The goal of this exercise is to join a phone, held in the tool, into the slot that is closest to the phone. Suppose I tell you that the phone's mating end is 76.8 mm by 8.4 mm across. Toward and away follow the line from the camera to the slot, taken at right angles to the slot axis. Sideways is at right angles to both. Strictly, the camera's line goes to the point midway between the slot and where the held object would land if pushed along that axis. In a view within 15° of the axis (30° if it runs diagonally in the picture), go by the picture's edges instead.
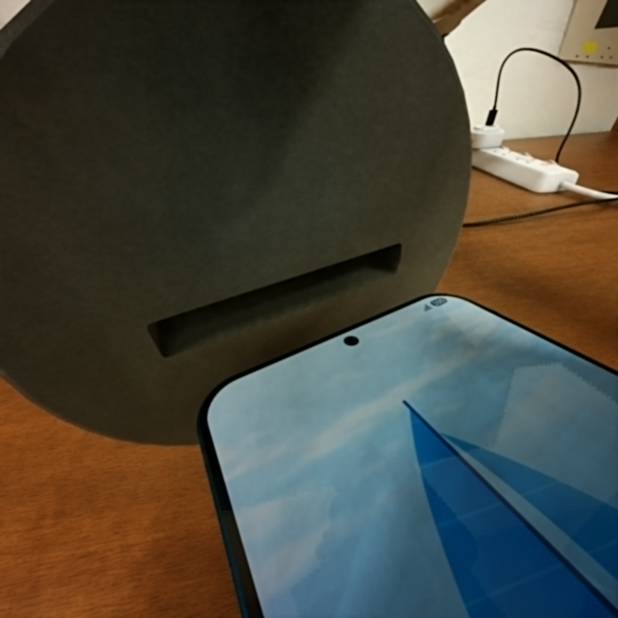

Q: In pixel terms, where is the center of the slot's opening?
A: [296, 294]
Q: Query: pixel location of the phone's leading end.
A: [341, 339]
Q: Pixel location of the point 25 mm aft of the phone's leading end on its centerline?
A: [409, 406]
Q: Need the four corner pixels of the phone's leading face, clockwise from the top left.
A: [218, 376], [432, 289], [428, 312], [227, 400]
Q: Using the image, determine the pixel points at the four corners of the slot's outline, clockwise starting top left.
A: [144, 325], [403, 241], [397, 273], [163, 359]
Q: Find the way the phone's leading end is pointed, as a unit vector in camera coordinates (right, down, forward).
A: [-0.46, -0.46, 0.76]
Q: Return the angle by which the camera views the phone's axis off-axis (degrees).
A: 49.4
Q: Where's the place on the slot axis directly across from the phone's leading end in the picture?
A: [331, 336]
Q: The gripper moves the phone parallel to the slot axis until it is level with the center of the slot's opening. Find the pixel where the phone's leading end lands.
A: [305, 298]
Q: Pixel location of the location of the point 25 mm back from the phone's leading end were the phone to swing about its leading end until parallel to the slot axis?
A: [406, 415]
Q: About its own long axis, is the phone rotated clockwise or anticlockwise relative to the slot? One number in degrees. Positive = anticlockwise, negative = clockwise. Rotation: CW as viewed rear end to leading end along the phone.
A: -0.6
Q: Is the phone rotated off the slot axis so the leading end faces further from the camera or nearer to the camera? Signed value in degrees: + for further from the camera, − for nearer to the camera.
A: +6.1
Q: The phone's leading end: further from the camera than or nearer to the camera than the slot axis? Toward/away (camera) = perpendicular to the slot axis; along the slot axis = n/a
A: further
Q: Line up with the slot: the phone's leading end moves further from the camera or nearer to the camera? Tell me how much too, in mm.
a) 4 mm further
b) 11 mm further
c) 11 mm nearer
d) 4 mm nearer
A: d
